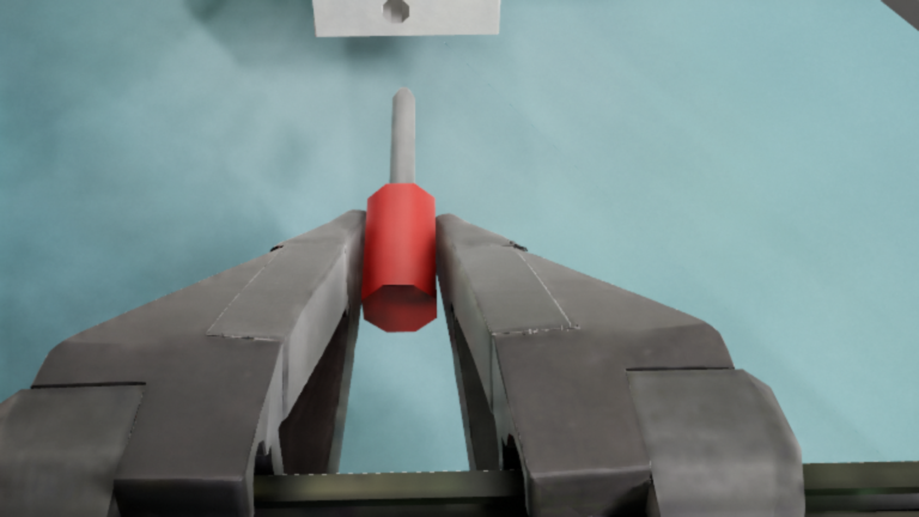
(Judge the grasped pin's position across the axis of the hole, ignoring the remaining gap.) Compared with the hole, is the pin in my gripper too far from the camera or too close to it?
It's too far from the camera.
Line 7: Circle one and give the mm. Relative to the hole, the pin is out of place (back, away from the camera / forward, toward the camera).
Back, away from the camera, 7.8 mm
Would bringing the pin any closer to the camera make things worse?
No
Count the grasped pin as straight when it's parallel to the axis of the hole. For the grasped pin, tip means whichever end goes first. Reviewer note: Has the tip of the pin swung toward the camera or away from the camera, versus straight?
The tip has swung 3° toward the camera.
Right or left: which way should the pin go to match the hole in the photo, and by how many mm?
Left, 2.1 mm
